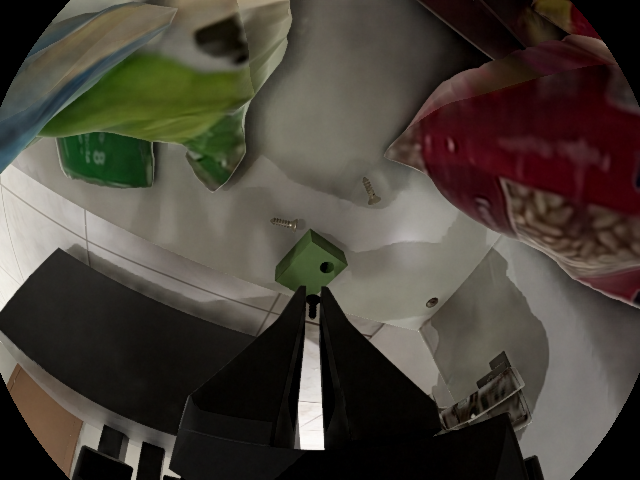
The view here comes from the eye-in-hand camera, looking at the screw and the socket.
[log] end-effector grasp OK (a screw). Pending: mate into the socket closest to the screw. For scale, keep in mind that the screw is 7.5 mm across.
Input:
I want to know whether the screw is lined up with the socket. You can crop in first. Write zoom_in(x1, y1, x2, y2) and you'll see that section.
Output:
zoom_in(270, 240, 370, 340)
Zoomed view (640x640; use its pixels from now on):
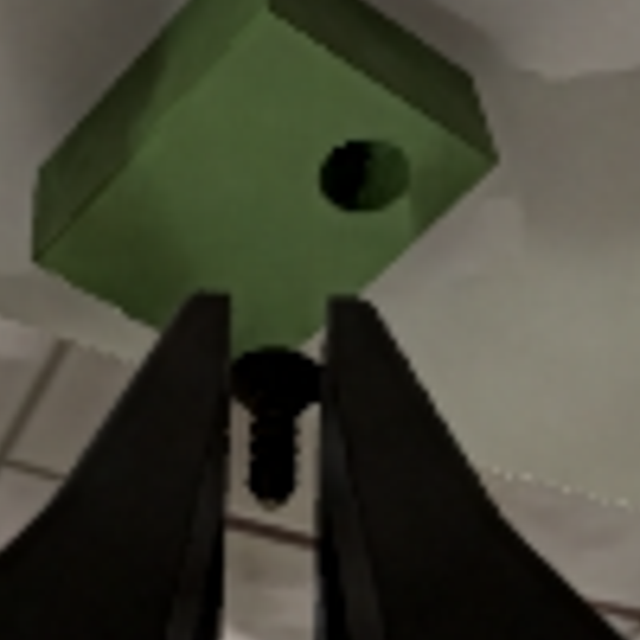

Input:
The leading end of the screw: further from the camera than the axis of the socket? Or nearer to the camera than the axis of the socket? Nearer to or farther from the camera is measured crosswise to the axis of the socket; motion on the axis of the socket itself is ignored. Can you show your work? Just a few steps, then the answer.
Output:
Leading end at (276, 376), socket at (365, 176)
Gap along the axis ≈ 24.9 mm
Pushed straight in, it lands at (253, 177)
Its miss has a component of 16.6 px nearer to the camera
Scale that way ≈ 8.89 px/mm
Offset = 16.6 / 8.89 = 1.9 mm
Final answer: Nearer

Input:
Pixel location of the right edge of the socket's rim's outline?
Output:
(412, 168)

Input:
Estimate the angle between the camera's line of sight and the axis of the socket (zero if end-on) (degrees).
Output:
38

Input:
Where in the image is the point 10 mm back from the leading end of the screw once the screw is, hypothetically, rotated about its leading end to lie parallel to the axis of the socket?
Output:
(287, 474)

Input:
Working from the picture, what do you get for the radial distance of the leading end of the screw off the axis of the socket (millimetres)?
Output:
10.0
